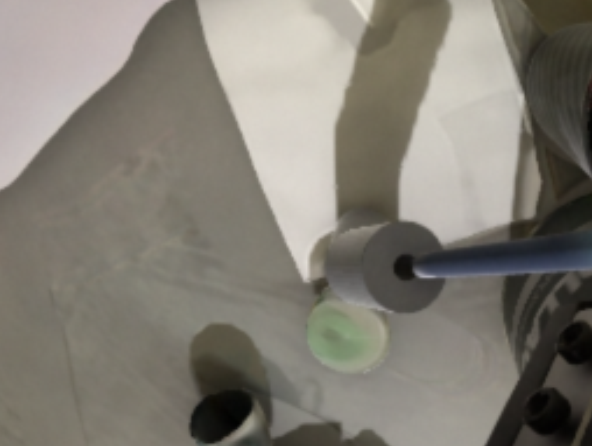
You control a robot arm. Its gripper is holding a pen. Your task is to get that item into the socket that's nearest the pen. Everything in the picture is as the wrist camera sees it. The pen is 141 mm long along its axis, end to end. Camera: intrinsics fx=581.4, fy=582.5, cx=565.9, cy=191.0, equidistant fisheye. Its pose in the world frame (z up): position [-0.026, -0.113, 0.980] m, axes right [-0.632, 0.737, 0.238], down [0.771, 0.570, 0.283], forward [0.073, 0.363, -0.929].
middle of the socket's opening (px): x=406, y=267
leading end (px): x=422, y=265
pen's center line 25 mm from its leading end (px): x=456, y=262
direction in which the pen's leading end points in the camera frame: [-0.62, 0.14, 0.77]
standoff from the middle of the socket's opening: 10.3 mm
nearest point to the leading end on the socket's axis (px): x=417, y=267
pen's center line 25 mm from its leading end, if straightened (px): x=455, y=265
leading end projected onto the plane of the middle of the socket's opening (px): x=411, y=265
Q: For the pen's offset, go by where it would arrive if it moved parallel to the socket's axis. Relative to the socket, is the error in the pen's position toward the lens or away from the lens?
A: Away from the lens
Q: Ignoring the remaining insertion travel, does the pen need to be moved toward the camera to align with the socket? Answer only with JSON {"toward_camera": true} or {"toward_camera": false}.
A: {"toward_camera": true}
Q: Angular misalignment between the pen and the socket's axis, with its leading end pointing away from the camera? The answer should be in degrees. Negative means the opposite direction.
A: -1
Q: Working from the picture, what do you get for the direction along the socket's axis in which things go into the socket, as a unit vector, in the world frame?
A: [0.53, -0.10, -0.84]
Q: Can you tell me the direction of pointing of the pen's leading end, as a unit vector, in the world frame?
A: [0.56, -0.09, -0.82]
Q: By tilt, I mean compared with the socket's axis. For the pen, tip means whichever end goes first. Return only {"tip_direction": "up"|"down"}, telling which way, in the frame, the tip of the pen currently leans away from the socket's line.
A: {"tip_direction": "down"}
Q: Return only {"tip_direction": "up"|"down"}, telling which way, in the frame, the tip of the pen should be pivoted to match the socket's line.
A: {"tip_direction": "up"}
